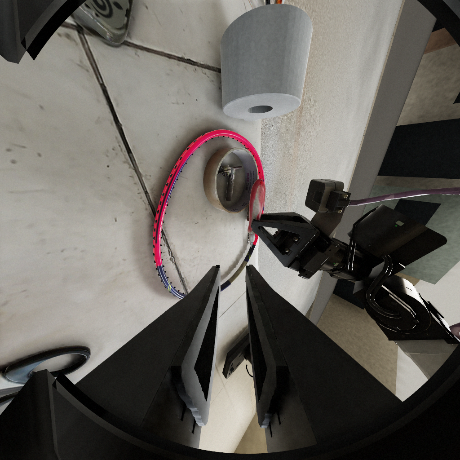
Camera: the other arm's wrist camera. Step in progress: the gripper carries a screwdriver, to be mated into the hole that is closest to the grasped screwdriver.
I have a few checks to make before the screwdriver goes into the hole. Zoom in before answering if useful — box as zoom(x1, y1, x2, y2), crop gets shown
zoom(180, 70, 350, 240)
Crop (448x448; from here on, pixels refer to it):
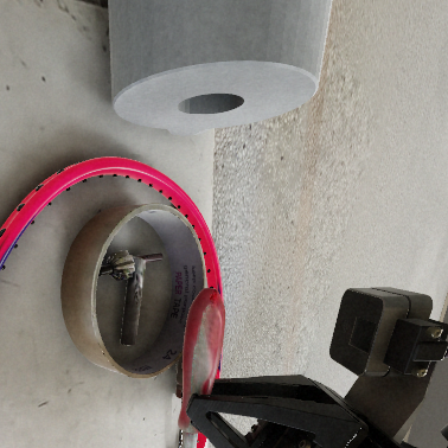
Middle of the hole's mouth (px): (210, 104)
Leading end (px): (210, 288)
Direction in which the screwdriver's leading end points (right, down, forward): [0.03, -0.89, -0.46]
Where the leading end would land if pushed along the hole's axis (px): (222, 109)
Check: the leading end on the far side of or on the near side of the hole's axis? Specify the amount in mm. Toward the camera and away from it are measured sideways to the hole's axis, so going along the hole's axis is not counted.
Far side, 8 mm
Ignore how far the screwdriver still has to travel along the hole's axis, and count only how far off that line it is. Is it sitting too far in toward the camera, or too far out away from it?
Too far out away from it
